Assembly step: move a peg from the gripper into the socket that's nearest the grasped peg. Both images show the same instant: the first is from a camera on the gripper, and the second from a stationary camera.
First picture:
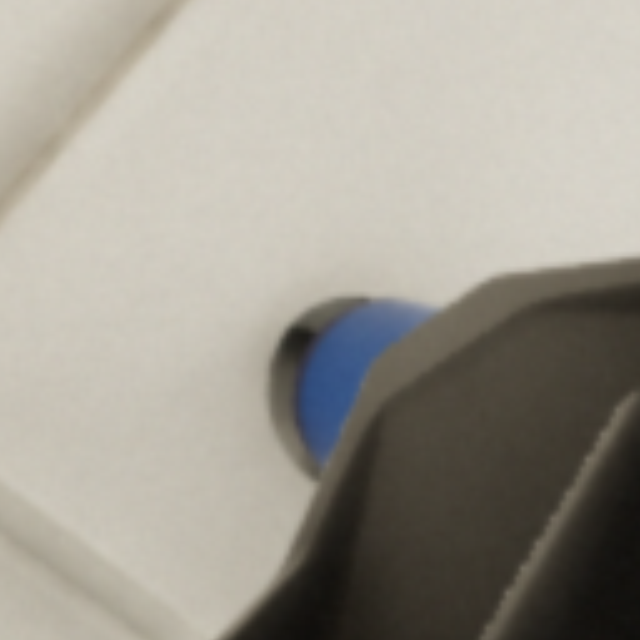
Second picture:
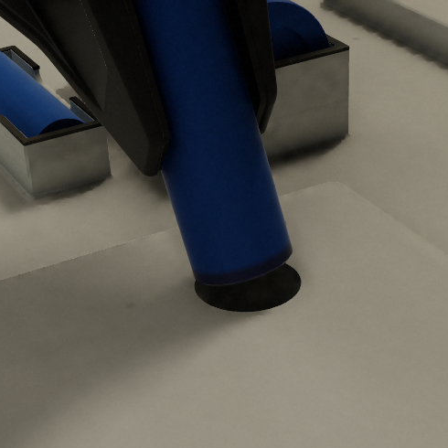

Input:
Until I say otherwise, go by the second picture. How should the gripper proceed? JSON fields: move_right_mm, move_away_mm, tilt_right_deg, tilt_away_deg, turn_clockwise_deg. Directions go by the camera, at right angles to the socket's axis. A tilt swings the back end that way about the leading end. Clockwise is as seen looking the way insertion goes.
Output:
{"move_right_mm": 0.4, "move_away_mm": 0.0, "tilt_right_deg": 13, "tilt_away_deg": -11, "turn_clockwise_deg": 0}
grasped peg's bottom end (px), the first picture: (381, 393)
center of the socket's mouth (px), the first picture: (360, 394)
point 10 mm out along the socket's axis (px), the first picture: (419, 376)
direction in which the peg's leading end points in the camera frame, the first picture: [-0.47, -0.02, 0.88]
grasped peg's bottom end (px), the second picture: (244, 265)
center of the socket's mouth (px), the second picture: (247, 282)
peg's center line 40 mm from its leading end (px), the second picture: (171, 15)
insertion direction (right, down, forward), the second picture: [0.06, 0.83, 0.56]
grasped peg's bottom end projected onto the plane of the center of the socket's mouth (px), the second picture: (244, 283)
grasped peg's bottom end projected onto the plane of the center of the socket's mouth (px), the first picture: (363, 399)
